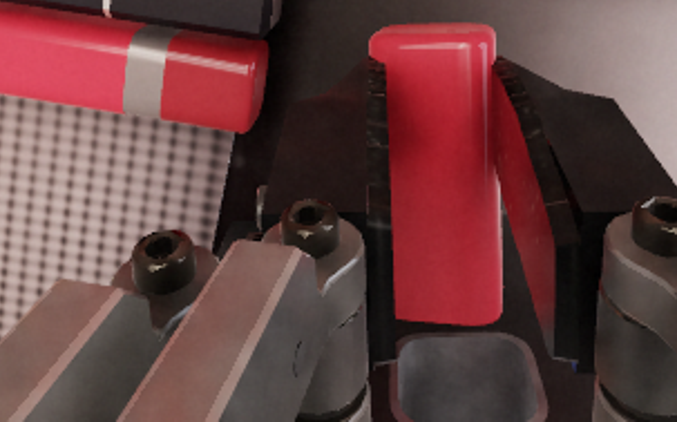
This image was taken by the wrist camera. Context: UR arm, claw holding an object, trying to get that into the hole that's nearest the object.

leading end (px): (441, 293)
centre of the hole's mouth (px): (464, 377)
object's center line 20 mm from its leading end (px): (438, 178)
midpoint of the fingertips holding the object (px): (430, 69)
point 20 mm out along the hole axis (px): (460, 269)
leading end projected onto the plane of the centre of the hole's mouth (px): (445, 376)
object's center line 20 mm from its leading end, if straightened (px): (436, 182)
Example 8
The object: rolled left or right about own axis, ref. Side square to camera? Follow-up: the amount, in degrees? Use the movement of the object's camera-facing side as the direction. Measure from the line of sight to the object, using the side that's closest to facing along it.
left, 6°
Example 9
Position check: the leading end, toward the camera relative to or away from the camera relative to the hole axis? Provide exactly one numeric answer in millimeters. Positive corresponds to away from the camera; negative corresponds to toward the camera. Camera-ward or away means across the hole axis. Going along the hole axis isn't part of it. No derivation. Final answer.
0.1
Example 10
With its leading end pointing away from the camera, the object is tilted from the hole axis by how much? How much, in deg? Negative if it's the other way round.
-6
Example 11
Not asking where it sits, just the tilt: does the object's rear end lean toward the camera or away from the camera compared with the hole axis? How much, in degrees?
away, 6°
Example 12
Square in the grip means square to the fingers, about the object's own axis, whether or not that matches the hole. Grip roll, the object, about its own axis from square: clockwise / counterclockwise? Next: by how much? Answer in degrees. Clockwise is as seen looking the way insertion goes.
clockwise, 10°
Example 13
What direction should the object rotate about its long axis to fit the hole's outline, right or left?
right
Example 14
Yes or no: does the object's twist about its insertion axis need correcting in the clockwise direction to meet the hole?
No
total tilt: 6°
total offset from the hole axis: 3.3 mm
